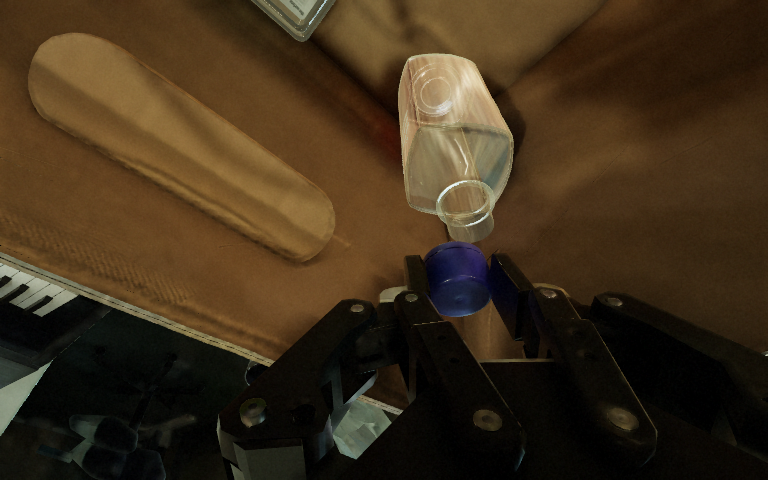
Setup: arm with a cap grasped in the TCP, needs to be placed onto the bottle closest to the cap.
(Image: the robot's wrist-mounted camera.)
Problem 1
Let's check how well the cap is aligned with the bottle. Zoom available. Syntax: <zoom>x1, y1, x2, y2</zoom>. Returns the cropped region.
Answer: <zoom>360, 170, 530, 340</zoom>
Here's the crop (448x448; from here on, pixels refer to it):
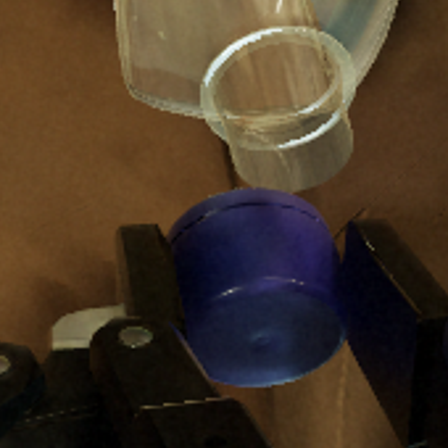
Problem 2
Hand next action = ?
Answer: Move the cap 12.4 mm right. Then guide it straight on.
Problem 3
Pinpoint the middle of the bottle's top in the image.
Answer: (293,151)
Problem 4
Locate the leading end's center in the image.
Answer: (244,244)
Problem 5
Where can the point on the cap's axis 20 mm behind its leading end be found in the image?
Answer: (261,332)
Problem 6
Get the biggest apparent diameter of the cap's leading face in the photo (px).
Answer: 167 px
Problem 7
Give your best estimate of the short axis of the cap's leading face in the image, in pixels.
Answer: 111 px
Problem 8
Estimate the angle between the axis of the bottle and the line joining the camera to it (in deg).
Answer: 44°
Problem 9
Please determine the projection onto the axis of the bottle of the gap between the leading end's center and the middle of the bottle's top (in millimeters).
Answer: 21.2 mm
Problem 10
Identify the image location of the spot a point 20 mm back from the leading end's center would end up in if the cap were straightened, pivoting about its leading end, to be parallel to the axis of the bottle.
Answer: (261,333)
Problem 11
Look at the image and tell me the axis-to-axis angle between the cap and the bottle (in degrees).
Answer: 1°
